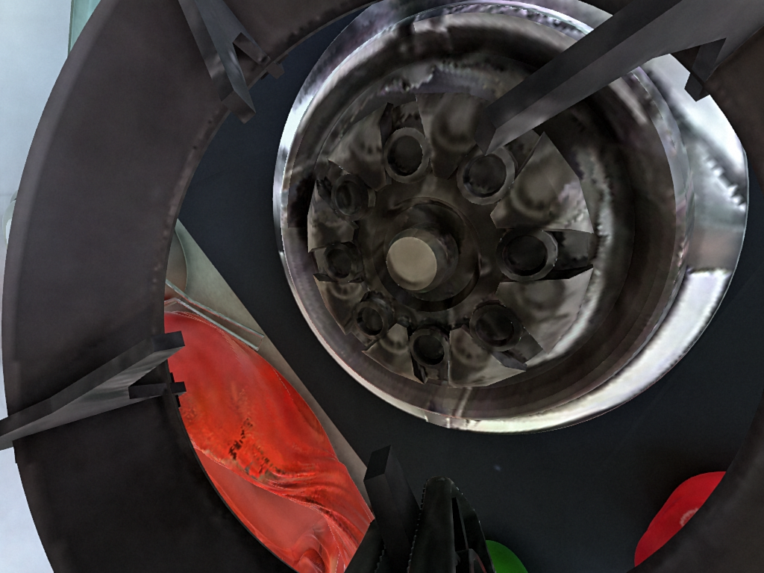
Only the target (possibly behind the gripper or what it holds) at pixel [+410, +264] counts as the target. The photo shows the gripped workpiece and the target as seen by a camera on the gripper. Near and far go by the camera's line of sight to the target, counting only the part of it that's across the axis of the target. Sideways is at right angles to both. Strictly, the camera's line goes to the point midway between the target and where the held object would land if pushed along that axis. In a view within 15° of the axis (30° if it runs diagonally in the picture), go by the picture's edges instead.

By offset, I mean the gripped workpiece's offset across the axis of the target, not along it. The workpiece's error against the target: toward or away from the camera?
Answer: Toward
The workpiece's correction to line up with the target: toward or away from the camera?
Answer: Away
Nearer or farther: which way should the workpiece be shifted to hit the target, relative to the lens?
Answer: Farther
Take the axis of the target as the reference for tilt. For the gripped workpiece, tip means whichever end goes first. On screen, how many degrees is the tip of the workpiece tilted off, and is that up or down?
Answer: 17°, down
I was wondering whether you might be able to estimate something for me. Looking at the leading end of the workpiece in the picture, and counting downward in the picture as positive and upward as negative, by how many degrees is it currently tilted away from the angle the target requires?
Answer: +17°
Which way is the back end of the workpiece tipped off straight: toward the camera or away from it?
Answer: The back end is tipped toward the camera.
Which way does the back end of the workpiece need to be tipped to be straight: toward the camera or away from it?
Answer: The back end needs to be tipped away from the camera.
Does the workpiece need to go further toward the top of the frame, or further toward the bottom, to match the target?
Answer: Further toward the bottom
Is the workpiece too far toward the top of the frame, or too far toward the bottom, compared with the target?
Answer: Too far toward the top
